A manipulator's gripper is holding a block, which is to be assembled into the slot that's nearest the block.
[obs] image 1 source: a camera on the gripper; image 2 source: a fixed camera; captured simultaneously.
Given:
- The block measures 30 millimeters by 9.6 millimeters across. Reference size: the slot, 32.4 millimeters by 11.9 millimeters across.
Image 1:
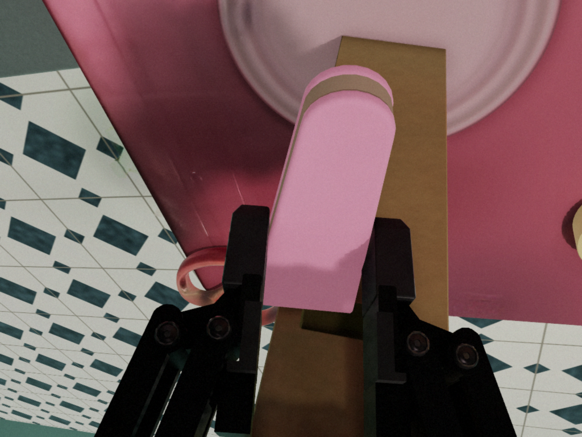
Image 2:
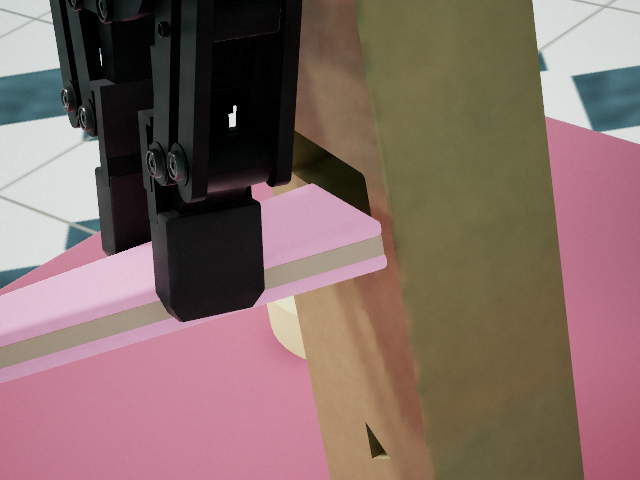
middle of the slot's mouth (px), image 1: [355, 320]
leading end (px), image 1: [302, 295]
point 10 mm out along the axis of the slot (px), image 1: [359, 303]
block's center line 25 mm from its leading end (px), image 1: [314, 252]
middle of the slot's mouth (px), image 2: [326, 173]
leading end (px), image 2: [351, 223]
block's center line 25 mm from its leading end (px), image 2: [231, 262]
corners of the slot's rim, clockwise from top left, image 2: [281, 121], [364, 174], [373, 228], [291, 172]
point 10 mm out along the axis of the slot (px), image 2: [283, 192]
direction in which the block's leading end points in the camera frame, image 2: [0.90, -0.29, 0.33]
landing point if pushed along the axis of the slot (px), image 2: [372, 213]
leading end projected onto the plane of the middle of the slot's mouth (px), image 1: [301, 303]

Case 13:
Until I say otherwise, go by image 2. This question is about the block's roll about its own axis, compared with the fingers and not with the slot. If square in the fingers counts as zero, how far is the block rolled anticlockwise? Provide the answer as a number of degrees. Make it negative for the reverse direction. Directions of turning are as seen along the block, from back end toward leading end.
-1

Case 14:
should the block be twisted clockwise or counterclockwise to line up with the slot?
clockwise

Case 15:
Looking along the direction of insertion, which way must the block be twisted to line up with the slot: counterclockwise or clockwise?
clockwise

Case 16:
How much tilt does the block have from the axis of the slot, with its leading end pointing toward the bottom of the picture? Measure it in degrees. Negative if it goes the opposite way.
+5

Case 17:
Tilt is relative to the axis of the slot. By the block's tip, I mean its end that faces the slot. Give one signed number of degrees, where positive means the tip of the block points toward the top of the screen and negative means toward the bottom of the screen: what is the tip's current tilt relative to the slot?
-5

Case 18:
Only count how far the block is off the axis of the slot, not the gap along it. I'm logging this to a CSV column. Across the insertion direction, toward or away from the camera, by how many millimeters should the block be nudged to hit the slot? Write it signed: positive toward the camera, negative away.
-13.1

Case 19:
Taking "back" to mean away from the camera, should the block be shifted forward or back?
back

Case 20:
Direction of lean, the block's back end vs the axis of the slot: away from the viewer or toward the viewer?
away

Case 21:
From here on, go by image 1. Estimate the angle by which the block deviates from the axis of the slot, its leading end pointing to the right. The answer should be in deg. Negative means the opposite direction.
-5

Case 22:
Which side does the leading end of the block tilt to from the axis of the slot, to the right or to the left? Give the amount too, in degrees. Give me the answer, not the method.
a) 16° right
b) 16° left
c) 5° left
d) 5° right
c
